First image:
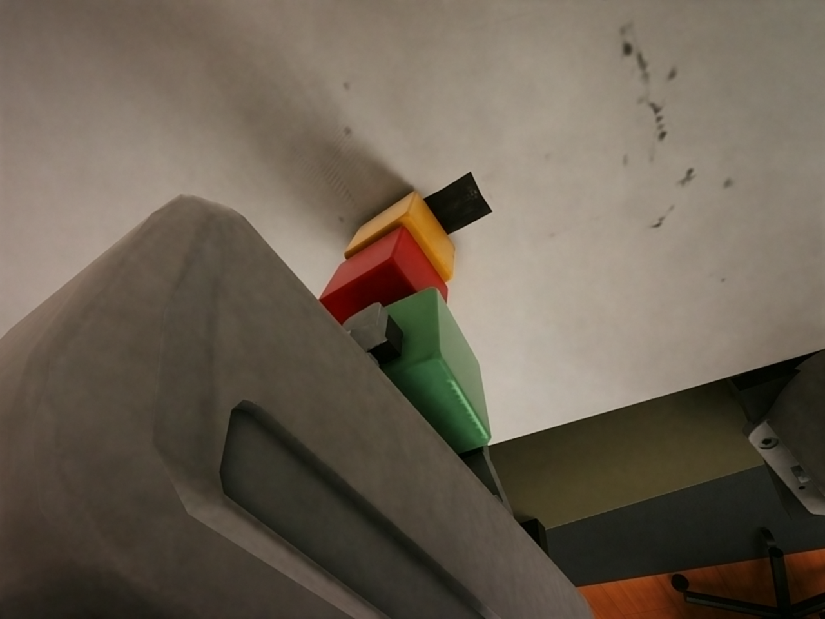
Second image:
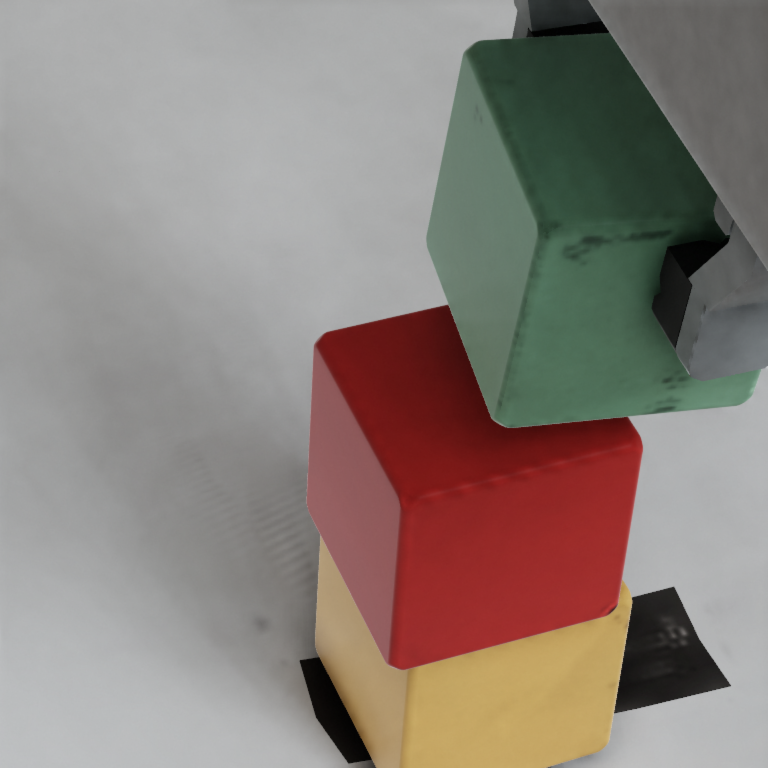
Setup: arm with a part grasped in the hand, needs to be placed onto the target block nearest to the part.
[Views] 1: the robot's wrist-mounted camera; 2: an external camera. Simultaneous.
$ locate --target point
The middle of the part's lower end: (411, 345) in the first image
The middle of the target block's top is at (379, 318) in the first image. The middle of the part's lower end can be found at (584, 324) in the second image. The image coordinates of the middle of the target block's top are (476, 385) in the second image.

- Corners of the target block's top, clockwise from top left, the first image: (313, 303), (391, 257), (445, 332), (370, 369)
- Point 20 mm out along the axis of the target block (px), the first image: (371, 341)
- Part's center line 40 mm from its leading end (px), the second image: (629, 154)
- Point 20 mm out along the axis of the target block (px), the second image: (485, 303)
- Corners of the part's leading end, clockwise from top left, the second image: (421, 242), (666, 223), (752, 408), (493, 433)
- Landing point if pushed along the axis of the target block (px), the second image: (572, 406)
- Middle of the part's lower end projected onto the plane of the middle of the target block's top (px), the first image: (416, 321)
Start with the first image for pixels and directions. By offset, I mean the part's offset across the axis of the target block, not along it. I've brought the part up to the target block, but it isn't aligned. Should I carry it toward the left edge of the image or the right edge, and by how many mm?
The left edge, 17.5 mm
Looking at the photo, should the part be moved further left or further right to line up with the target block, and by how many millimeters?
Further left, 17.5 mm
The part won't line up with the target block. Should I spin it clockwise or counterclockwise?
Spin it 6.9° counterclockwise.
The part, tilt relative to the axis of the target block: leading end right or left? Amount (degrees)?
Left, 5.5 deg
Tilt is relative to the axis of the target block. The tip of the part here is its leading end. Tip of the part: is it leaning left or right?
Left.
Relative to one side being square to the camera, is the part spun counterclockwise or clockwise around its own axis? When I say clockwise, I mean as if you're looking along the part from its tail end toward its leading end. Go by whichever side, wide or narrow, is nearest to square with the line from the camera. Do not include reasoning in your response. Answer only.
Counterclockwise
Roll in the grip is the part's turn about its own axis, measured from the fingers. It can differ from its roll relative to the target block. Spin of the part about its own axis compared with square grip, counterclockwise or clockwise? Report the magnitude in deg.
Clockwise, 6.6 deg
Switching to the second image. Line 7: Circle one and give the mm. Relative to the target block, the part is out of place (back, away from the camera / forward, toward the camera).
Forward, toward the camera, 2.5 mm
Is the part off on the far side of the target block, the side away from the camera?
No
